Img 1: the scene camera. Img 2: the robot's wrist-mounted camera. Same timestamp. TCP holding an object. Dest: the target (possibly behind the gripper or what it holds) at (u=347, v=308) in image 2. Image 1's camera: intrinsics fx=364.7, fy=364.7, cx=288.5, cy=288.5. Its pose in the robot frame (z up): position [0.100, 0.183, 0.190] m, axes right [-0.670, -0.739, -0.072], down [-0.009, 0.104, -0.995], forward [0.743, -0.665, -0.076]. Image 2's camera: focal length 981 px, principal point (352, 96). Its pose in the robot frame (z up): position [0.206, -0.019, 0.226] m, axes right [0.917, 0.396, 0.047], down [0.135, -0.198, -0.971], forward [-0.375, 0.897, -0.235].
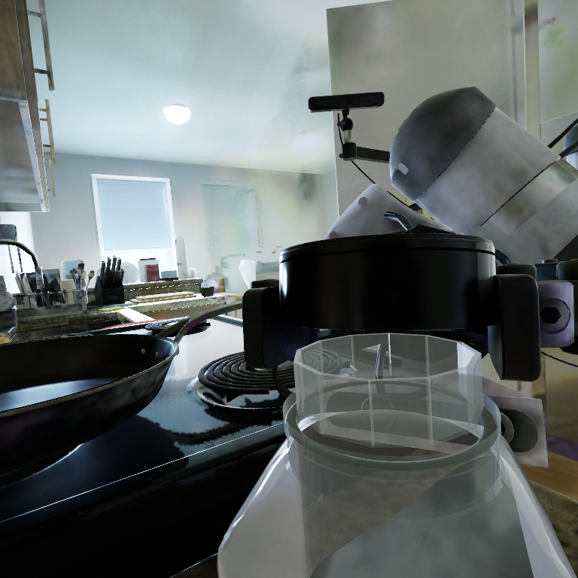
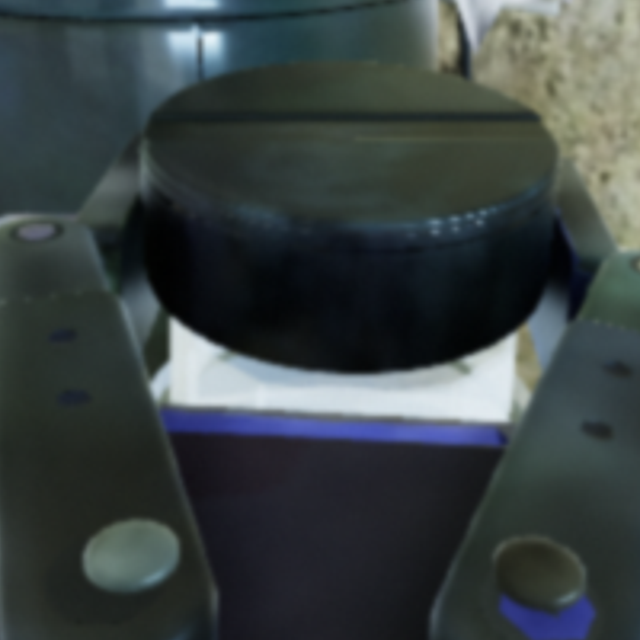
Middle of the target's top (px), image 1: (381, 351)
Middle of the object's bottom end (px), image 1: (381, 322)
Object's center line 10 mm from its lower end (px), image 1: (380, 285)
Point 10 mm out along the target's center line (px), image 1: (379, 315)
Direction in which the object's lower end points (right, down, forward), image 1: [0.02, 1.00, -0.03]
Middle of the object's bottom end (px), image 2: (346, 254)
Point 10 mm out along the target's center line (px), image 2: (350, 242)
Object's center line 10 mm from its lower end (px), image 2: (349, 189)
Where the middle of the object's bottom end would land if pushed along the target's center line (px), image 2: (343, 308)
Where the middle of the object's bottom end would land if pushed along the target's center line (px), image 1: (382, 351)
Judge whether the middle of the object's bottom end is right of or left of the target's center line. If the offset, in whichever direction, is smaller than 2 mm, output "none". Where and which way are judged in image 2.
none
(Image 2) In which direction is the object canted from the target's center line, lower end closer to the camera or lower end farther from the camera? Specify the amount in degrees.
7° farther
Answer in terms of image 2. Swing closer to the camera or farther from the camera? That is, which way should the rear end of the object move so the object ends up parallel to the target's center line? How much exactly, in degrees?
7° farther
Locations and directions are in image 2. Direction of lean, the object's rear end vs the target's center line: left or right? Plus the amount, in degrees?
0°
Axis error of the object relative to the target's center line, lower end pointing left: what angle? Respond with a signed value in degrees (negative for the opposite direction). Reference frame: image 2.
0
